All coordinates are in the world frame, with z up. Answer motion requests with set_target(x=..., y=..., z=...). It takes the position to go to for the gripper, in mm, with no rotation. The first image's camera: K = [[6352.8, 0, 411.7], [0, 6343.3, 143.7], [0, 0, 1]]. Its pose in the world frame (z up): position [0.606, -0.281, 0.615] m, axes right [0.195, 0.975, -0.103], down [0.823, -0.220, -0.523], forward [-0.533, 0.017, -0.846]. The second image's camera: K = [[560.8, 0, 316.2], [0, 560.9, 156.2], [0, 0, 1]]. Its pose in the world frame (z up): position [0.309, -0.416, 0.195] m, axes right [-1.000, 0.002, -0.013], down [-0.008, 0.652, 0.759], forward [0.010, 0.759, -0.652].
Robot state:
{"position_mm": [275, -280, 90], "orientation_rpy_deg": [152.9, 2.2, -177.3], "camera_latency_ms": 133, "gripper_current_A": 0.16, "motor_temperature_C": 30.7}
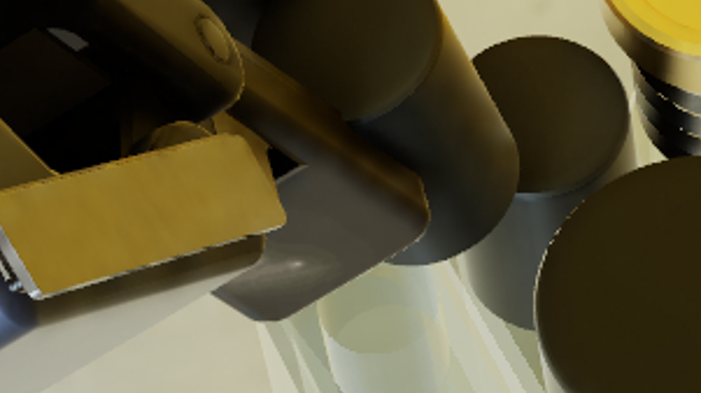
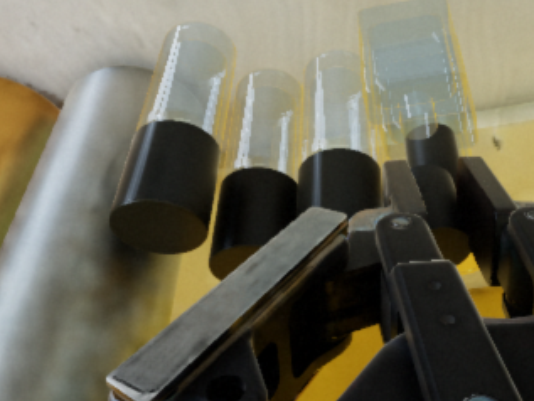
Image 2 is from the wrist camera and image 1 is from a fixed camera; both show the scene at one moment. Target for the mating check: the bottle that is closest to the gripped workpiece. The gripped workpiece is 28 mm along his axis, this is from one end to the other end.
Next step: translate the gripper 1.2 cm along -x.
set_target(x=263, y=-280, z=90)
